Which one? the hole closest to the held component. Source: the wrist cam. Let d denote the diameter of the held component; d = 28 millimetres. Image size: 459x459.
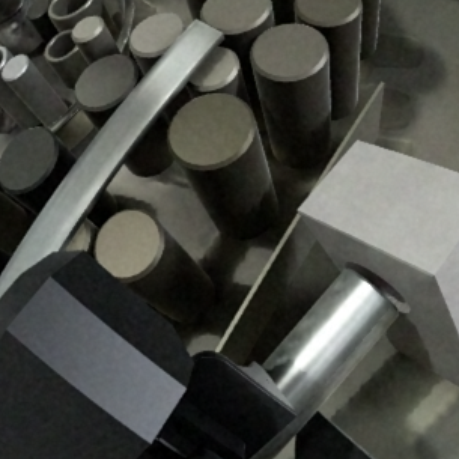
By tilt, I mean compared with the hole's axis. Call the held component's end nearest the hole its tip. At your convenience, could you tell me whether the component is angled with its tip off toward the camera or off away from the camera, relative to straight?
Toward
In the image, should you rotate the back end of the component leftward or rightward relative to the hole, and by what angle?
Rightward, 3.1°
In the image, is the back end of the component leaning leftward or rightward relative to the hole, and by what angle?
Leftward, 3.1°
